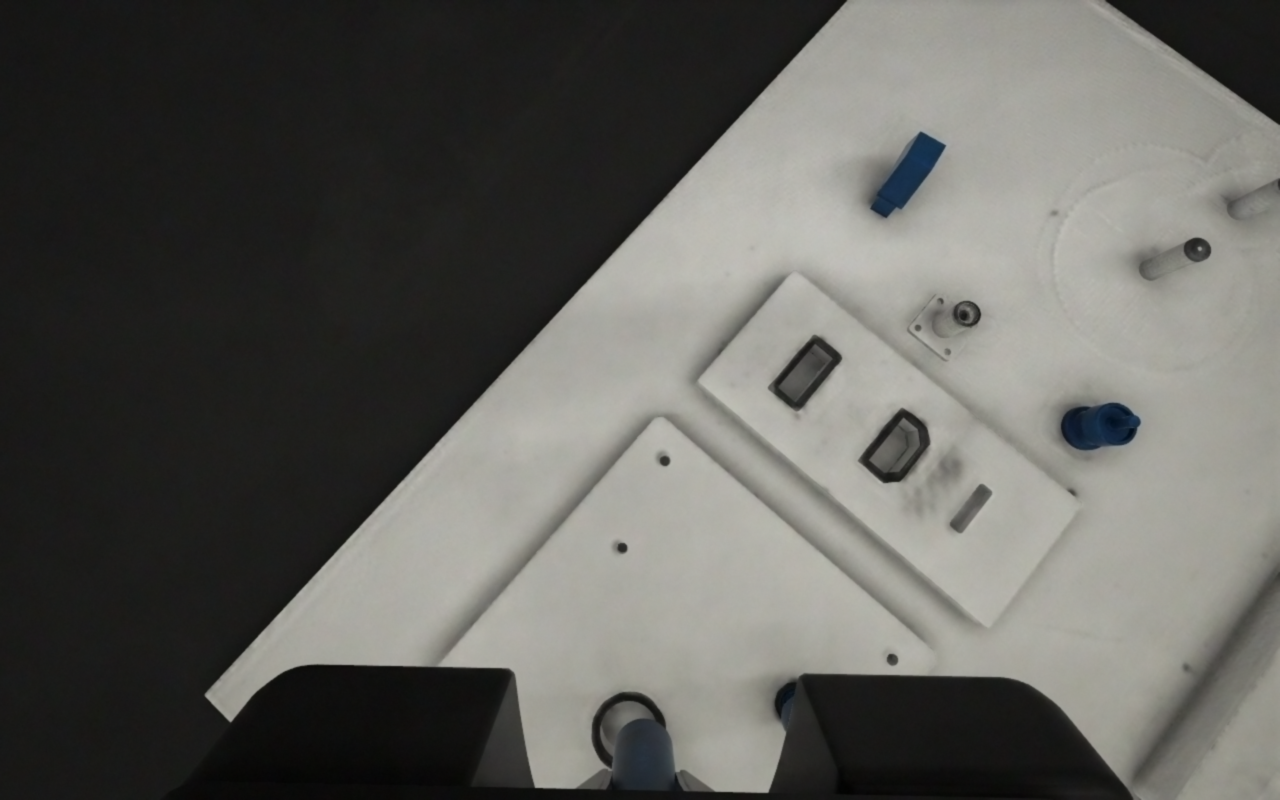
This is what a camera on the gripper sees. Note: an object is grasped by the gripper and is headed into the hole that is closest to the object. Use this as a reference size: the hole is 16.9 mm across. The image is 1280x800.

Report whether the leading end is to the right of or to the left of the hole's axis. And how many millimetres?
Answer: 4.1 mm right
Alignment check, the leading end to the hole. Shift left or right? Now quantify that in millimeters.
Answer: 4.1 mm left
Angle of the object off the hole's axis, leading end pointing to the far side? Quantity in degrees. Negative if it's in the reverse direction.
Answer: -1
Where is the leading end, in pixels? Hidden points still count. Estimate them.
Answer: [643, 748]
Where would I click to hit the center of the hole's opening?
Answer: [628, 731]
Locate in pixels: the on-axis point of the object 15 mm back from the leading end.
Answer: [643, 775]
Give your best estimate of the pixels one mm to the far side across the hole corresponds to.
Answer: 3.6
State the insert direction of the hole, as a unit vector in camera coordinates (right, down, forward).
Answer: [0.00, 0.15, 0.99]
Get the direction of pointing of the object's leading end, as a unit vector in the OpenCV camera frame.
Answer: [0.00, 0.13, 0.99]
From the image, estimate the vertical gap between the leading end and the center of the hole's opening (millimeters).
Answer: 13.9
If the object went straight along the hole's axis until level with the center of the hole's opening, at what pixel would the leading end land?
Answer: [643, 729]
